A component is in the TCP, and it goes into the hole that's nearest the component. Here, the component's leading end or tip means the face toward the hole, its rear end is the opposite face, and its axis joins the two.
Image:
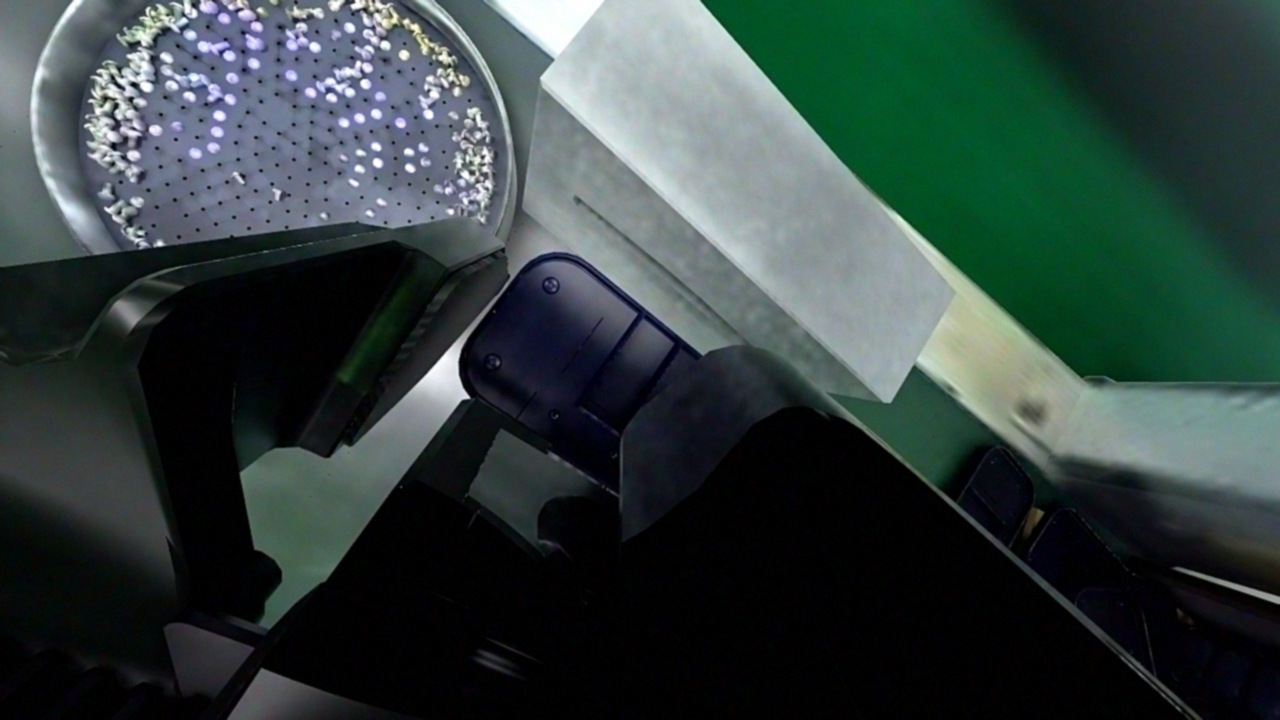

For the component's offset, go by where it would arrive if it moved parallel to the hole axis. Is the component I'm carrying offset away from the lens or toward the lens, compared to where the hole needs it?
It's offset toward the lens.

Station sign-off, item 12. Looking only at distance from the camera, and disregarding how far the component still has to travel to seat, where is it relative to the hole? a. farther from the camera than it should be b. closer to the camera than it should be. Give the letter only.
b

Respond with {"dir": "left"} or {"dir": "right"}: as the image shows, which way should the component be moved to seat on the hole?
{"dir": "left"}
